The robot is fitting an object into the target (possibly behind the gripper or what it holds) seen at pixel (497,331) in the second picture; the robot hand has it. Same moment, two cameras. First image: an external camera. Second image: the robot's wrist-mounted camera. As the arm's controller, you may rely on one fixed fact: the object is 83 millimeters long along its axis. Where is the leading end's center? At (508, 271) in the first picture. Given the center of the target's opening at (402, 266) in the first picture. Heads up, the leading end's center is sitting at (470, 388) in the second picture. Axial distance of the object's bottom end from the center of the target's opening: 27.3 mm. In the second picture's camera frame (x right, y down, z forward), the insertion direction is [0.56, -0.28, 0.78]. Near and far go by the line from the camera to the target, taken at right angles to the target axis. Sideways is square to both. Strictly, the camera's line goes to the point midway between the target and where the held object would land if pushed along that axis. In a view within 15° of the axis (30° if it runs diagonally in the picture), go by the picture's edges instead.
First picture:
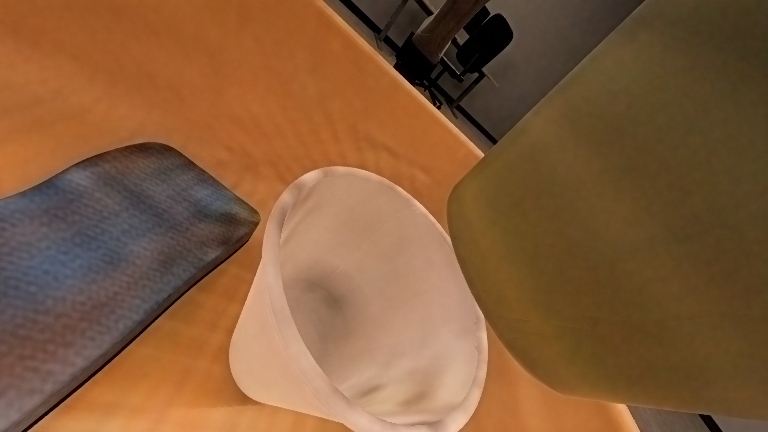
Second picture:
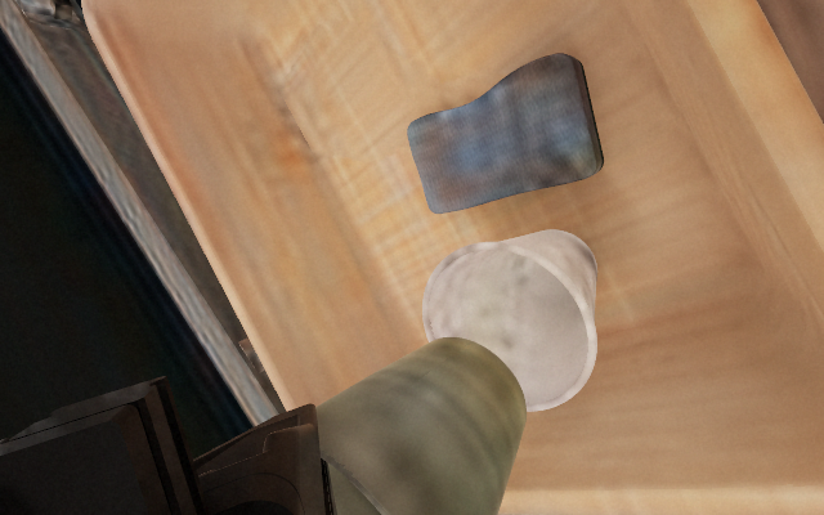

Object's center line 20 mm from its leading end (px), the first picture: (596, 237)
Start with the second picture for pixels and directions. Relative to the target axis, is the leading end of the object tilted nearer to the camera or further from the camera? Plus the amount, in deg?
4° nearer
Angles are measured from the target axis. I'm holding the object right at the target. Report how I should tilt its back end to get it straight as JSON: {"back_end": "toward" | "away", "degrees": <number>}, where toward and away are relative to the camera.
{"back_end": "toward", "degrees": 4}
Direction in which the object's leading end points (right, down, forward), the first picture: [-0.64, 0.49, 0.59]
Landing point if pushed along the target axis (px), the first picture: (432, 306)
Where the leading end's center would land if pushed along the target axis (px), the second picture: (494, 359)
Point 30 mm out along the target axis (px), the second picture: (470, 360)
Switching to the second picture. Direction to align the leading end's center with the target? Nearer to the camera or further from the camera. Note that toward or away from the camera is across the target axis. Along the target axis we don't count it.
Nearer
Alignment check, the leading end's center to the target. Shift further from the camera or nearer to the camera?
Nearer
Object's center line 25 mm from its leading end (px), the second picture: (440, 424)
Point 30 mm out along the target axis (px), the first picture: (477, 217)
